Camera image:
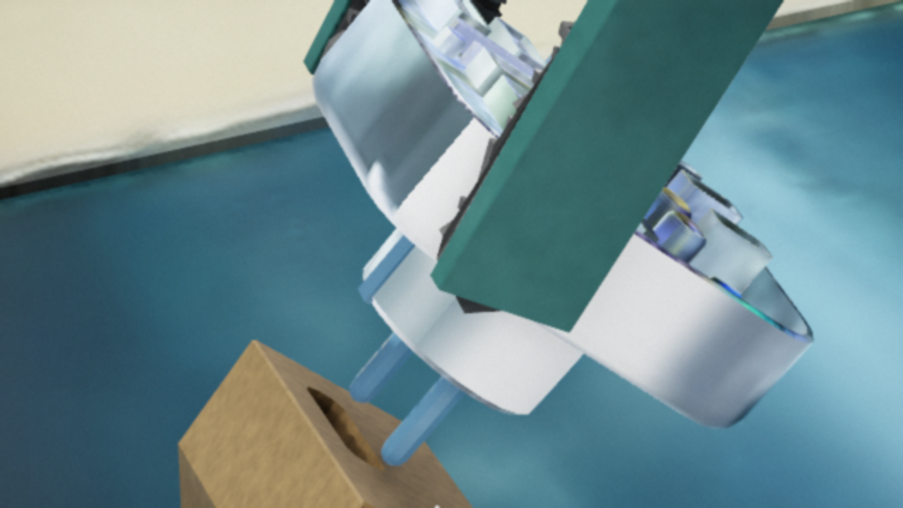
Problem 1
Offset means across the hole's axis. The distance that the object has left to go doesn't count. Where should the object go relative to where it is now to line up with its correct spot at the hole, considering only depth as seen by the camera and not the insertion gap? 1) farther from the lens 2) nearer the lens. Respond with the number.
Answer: 1
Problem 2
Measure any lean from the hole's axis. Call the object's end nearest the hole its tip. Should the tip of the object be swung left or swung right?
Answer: It should be swung right.
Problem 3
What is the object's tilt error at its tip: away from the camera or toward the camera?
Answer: The tip is off by 4° away from the camera.
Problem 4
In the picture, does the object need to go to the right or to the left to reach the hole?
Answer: It needs to go to the left.
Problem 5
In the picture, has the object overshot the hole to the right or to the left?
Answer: It has overshot to the right.
